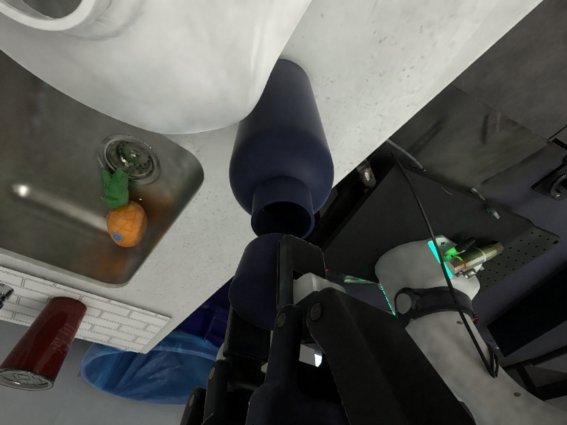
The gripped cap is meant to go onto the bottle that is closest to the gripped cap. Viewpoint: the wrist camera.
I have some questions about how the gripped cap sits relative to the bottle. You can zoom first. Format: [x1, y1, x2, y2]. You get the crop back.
[190, 140, 390, 340]
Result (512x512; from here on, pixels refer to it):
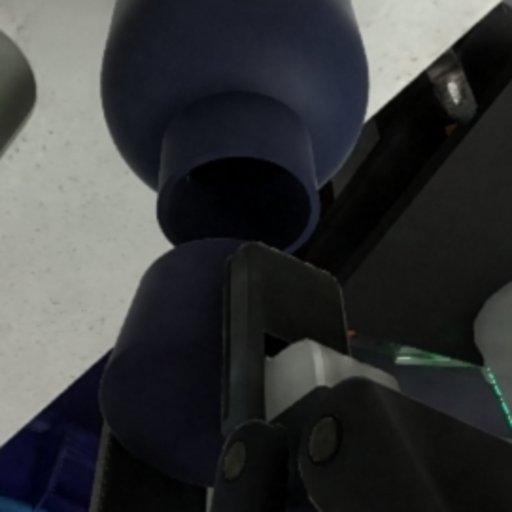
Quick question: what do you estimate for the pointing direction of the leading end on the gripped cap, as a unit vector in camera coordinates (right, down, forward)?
[0.15, -0.56, 0.82]
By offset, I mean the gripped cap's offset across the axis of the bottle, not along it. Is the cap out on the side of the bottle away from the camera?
Yes
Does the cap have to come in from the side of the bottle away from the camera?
Yes
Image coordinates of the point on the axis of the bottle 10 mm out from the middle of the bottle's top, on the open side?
(239, 245)
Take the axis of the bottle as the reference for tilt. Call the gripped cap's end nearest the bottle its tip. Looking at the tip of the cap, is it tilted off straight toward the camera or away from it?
Away
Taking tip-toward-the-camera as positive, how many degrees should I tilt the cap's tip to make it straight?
7.2 degrees
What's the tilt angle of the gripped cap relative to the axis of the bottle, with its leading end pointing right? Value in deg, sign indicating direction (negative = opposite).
10.0
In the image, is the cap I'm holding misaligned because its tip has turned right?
Yes
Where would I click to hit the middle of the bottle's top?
(238, 213)
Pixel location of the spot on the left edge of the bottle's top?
(155, 214)
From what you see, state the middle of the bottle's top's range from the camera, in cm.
16.2 cm
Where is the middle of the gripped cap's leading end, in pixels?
(235, 314)
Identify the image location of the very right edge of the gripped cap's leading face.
(336, 324)
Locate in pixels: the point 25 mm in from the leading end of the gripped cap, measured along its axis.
(213, 410)
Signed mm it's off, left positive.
1 mm
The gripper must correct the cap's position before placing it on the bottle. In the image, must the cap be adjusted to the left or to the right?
To the right
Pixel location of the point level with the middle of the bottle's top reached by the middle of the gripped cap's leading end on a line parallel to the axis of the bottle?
(233, 245)
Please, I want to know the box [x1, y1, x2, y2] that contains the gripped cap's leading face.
[137, 235, 336, 383]
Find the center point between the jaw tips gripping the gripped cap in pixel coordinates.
(220, 327)
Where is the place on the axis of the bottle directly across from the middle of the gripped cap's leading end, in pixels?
(240, 282)
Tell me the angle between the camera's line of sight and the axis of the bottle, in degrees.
43.6°
